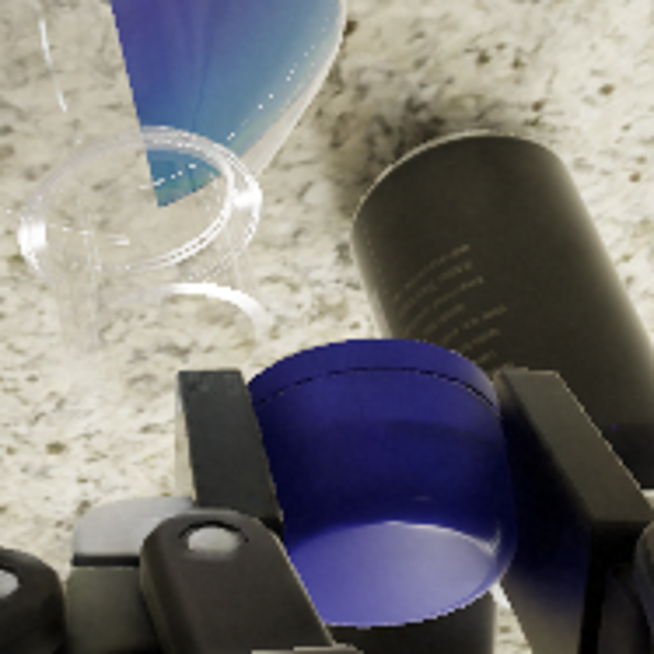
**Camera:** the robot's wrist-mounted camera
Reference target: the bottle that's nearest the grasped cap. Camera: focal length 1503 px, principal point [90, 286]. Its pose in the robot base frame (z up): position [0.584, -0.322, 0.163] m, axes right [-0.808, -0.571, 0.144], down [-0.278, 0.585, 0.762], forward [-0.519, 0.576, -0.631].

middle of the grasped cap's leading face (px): [360, 416]
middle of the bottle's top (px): [169, 349]
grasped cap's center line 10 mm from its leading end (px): [370, 493]
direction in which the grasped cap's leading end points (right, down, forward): [0.00, -0.78, 0.63]
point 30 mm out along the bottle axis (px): [217, 565]
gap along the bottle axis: 17.6 mm
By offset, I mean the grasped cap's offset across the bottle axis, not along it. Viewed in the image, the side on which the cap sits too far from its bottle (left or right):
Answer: Right
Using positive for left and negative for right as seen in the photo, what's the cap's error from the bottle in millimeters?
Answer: -19.5 mm
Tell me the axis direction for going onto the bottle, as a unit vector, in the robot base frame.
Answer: [0.00, 0.00, -1.00]
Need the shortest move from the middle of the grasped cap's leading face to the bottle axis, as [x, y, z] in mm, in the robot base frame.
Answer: [10.7, 16.5, 0.0]
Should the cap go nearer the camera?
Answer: No
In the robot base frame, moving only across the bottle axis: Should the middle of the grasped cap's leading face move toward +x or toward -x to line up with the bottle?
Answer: +x
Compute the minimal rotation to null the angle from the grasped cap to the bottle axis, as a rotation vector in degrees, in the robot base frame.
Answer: [5, -7, 0]
